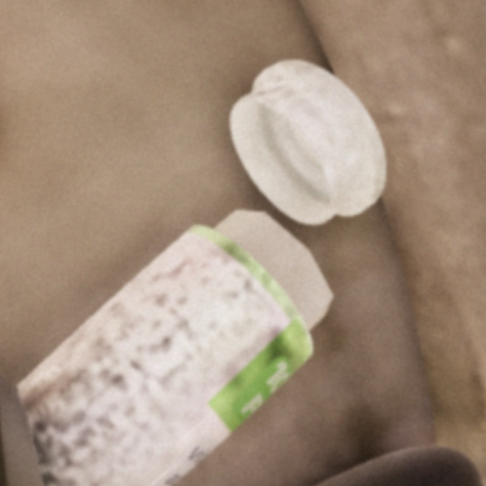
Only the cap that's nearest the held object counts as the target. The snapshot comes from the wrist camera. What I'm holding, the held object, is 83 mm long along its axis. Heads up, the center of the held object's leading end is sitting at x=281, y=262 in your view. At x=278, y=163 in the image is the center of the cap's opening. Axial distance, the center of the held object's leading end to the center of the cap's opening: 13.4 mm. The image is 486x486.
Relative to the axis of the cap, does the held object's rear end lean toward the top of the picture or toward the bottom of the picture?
Down
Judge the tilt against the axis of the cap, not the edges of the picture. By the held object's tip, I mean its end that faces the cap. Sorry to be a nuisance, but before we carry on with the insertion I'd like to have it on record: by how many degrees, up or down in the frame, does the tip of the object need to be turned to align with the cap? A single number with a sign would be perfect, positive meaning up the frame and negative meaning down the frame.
-5°
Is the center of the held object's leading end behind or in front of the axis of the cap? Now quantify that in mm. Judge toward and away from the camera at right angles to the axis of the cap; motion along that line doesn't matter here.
5 mm in front
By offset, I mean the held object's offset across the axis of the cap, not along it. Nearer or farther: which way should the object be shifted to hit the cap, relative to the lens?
Farther
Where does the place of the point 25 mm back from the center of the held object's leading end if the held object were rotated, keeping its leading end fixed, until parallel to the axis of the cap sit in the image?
x=165, y=349
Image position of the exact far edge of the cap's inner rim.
x=257, y=184
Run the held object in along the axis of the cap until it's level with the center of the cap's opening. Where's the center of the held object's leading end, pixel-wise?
x=335, y=222
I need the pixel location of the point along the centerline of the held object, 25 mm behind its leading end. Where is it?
x=174, y=360
